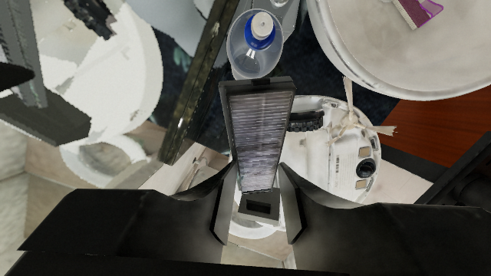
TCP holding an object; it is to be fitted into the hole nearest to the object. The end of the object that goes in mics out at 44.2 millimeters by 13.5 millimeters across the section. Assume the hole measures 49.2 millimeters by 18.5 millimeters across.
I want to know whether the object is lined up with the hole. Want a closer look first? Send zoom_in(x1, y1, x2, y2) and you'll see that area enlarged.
zoom_in(160, 100, 320, 260)
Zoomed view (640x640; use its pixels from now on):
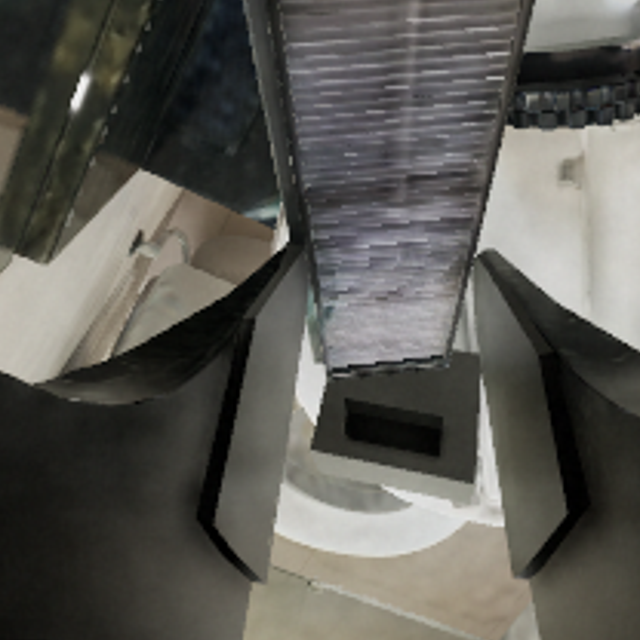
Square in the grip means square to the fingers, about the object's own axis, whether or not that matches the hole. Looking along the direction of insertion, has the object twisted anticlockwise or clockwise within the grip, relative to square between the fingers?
anticlockwise
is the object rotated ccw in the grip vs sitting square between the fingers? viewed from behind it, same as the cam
yes
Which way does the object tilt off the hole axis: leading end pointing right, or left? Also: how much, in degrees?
Left, 3.4 deg
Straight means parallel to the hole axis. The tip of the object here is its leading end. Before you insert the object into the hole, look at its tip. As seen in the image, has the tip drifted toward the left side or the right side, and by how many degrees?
The left side, 3.4 degrees
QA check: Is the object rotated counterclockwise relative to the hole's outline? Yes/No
Yes
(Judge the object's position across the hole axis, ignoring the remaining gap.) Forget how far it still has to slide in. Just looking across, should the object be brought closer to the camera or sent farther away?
farther away
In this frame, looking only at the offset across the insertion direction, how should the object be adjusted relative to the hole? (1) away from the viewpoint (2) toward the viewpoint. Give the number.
1
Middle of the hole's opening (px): (389, 426)
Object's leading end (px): (378, 357)
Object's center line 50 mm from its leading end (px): (379, 282)
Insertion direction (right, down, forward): [0.10, 0.67, 0.73]
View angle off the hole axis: 17.4 deg
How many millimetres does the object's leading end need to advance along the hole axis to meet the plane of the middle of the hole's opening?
Unclear at this size: about 82 to 114 mm. A closer look would help.
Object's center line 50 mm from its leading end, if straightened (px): (368, 281)
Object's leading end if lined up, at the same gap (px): (377, 329)
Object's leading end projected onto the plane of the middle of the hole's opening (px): (390, 449)
